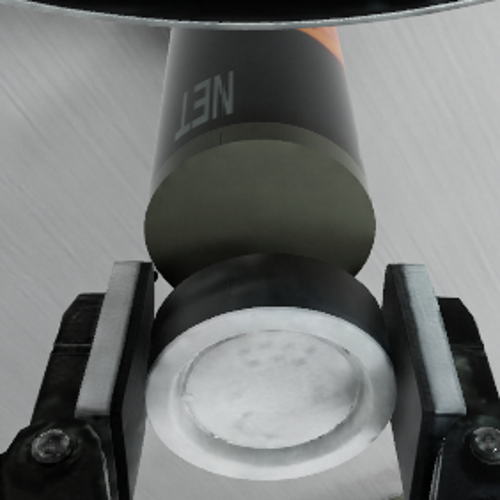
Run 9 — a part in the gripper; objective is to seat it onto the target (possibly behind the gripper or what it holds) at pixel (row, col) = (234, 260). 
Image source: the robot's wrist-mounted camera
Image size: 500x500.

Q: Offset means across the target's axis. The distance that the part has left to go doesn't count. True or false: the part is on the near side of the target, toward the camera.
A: False

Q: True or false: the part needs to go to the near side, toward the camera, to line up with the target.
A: True

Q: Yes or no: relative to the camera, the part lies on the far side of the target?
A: Yes

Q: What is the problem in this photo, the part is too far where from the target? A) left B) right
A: B

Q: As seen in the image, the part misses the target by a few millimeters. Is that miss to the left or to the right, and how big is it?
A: To the right, 1 mm
